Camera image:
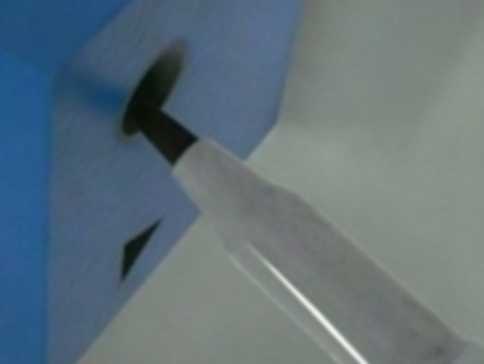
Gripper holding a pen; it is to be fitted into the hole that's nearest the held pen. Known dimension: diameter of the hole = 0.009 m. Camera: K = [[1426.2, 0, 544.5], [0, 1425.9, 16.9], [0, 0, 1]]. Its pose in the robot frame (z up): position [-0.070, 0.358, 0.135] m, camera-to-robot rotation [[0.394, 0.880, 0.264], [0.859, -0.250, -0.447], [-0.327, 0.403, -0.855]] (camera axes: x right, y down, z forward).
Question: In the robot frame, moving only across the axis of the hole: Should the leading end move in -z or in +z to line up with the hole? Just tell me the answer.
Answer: -z
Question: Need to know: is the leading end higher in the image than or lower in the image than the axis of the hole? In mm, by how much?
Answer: 2 mm lower
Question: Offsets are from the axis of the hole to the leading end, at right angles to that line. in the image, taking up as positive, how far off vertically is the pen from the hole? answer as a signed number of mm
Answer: -2 mm
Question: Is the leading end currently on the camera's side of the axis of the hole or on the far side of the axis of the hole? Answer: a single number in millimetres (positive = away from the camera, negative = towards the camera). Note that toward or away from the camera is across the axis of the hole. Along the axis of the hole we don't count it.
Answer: -3
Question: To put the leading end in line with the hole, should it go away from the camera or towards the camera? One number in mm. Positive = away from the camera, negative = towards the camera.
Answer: 3
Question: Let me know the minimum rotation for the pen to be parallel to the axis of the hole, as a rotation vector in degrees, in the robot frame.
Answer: [-5, 6, 9]
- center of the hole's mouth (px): (153, 92)
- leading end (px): (134, 105)
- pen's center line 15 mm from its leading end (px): (256, 218)
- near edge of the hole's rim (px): (138, 83)
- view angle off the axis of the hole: 72 deg
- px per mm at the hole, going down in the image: 11.2
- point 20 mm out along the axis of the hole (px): (342, 200)
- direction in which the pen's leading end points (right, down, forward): [-0.75, -0.64, 0.14]
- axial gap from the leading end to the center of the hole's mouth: 0 mm
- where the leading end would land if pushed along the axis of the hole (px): (132, 104)
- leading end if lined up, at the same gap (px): (154, 93)
